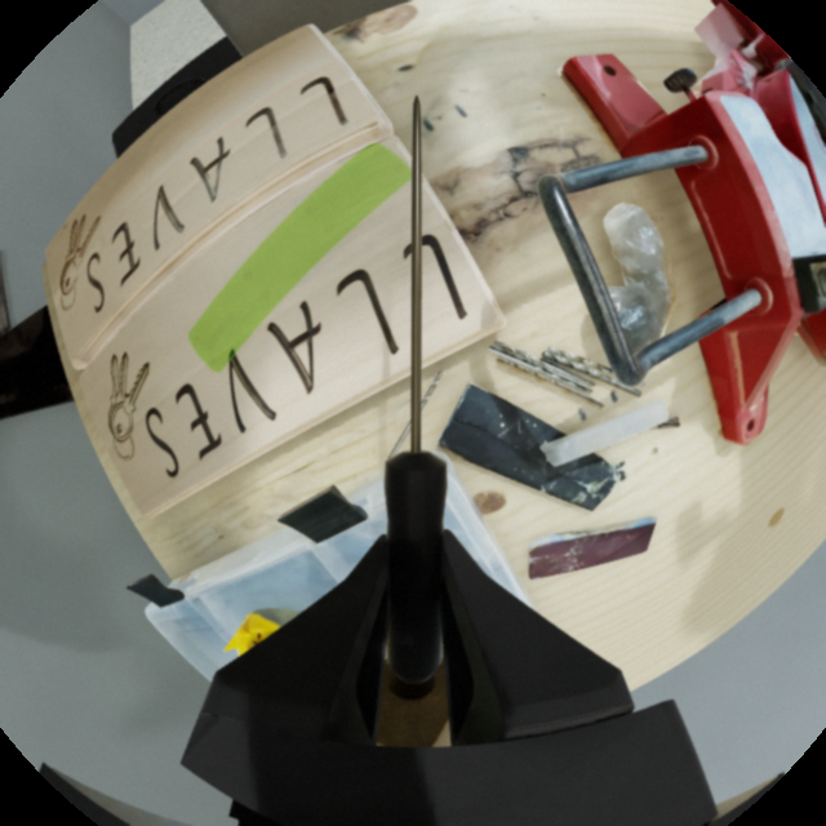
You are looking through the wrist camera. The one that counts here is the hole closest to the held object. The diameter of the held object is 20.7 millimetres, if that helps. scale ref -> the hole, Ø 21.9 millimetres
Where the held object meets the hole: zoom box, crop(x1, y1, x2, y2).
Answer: crop(210, 450, 570, 810)
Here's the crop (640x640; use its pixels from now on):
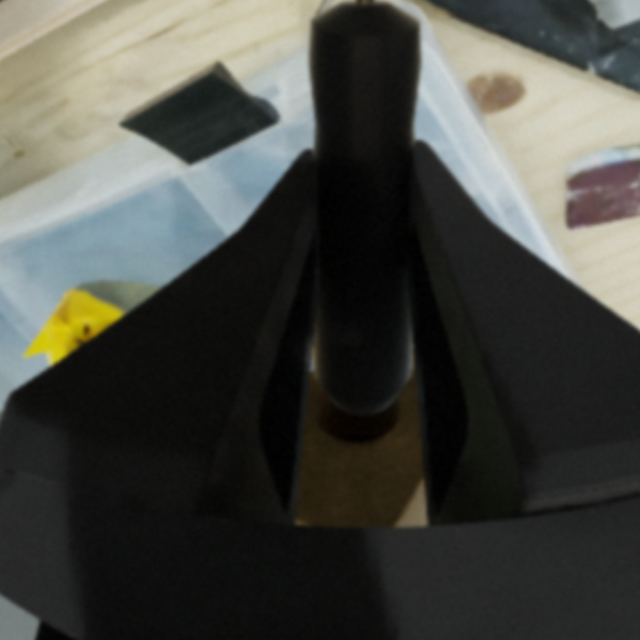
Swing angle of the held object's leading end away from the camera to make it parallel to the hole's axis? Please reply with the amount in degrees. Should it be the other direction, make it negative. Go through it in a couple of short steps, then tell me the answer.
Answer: If it were straight, the held object would be seen about 36° from end-on
It's seen about 41° from end-on
Its rear end leans 41 - 36 = 5° farther from the camera, so its leading end points closer to the camera
Final answer: 5
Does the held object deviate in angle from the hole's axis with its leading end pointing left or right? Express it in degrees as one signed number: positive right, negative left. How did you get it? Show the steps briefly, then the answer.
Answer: Leading end at [362, 392]
50 mm back along its center line: [363, 215]
If it were straight, that would be at [356, 227]
The difference has a component of 7.2 px right
At about 5.61 px/mm, that's 7.2 / 5.61 = 1.3 mm
Its rear end leans asin(1.3 / 50) = 1° that way, so its leading end points left
Final answer: -1
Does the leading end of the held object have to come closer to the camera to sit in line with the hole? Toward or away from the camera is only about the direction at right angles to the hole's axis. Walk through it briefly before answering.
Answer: Leading end at [362, 392], hole at [357, 409]
Gap along the axis ≈ 22.8 mm
Pushed straight in, it lands at [364, 443]
Its miss has a component of 33.9 px closer to the camera
Scale that way ≈ 3.05 px/mm
Offset = 33.9 / 3.05 = 11.1 mm
Final answer: No
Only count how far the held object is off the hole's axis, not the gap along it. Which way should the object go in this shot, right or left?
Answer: It should go left.
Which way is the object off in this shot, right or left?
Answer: It's off to the right.
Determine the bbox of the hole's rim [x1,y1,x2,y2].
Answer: [314, 378, 400, 442]
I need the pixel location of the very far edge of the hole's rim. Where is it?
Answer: [356, 377]
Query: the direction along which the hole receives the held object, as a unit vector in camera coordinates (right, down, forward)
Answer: [0.02, 0.98, 0.21]
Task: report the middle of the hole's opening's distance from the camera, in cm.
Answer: 17.7 cm
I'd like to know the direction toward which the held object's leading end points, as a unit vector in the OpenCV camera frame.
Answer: [0.00, 0.99, 0.13]
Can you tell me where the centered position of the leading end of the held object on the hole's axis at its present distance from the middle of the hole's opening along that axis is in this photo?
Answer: [354, 357]
